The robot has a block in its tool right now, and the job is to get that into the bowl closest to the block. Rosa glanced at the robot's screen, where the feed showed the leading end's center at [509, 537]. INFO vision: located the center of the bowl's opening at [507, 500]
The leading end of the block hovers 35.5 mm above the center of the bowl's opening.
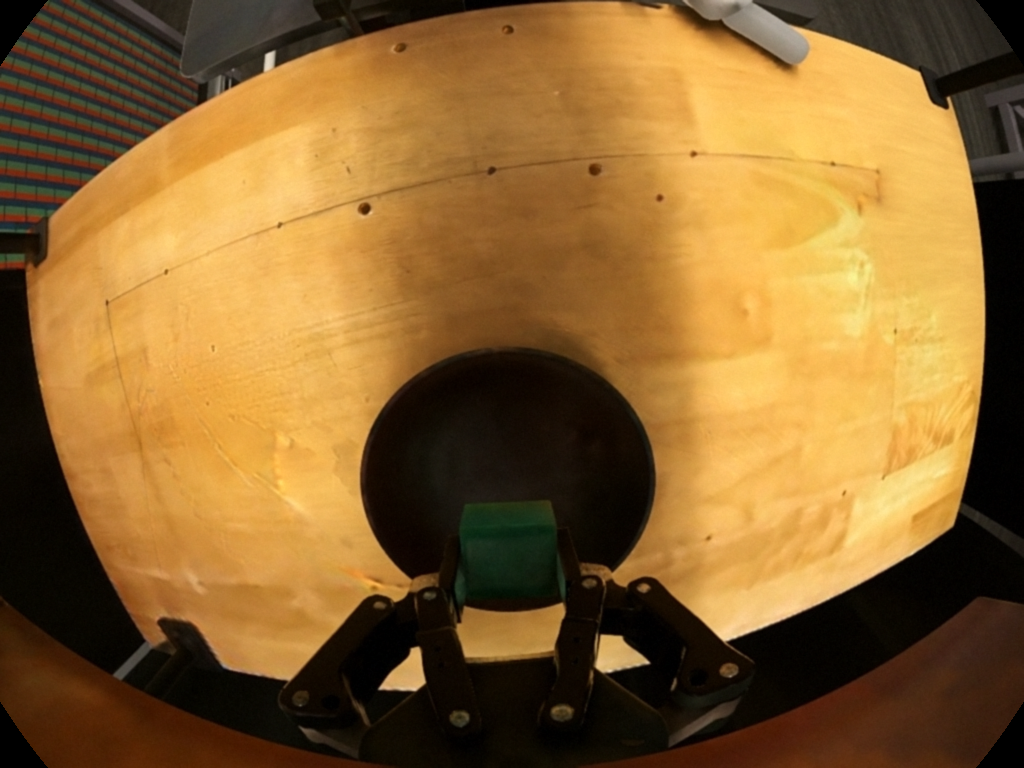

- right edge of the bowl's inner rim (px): [650, 497]
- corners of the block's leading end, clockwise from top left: [464, 502], [550, 498], [551, 567], [470, 571]
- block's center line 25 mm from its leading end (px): [509, 563]
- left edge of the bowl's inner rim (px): [365, 495]
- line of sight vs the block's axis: 27 deg
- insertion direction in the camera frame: [-0.01, -0.21, 0.98]
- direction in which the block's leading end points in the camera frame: [-0.02, -0.10, 1.00]
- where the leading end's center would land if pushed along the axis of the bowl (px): [509, 502]
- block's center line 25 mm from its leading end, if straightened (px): [509, 568]
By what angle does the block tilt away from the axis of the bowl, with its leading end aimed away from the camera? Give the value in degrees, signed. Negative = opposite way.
6
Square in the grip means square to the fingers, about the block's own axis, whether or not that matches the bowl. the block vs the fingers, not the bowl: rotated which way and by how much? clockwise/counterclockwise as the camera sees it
clockwise, 2°
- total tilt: 6 deg
